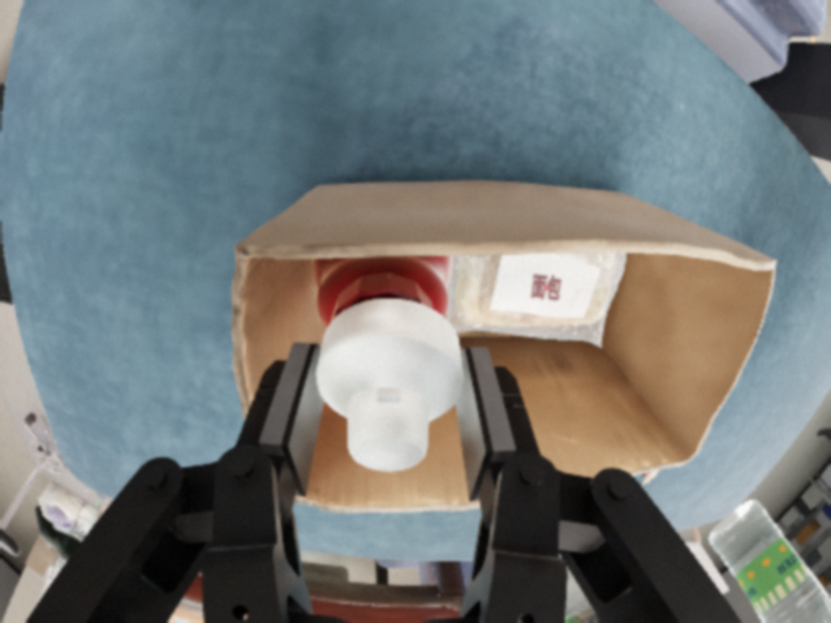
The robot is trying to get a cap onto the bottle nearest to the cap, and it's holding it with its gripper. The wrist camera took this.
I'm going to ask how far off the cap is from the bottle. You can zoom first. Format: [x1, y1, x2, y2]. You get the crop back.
[280, 270, 540, 530]
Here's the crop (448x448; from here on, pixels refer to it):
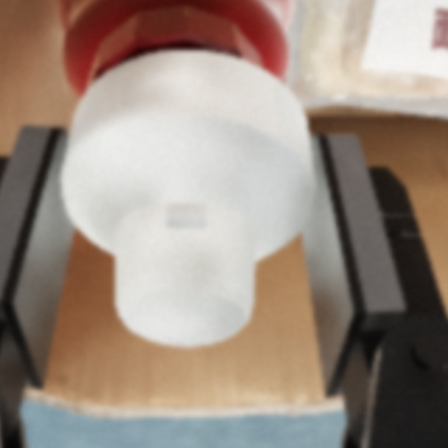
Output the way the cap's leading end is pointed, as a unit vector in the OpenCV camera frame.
[-0.02, -0.65, 0.76]
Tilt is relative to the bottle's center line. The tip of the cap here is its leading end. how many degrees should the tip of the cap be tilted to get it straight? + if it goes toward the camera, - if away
-14°
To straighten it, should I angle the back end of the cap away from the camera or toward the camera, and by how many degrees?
Toward the camera, 14 degrees
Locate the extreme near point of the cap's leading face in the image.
[185, 47]
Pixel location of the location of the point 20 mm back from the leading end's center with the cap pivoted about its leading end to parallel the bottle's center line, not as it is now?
[194, 211]
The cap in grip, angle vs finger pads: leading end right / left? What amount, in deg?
0°
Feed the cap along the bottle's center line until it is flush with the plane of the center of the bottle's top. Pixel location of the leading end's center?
[189, 121]
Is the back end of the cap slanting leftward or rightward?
It slants leftward.
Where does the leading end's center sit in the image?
[190, 140]
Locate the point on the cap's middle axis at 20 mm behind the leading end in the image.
[186, 232]
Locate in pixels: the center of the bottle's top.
[177, 121]
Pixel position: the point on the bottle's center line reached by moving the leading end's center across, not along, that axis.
[178, 139]
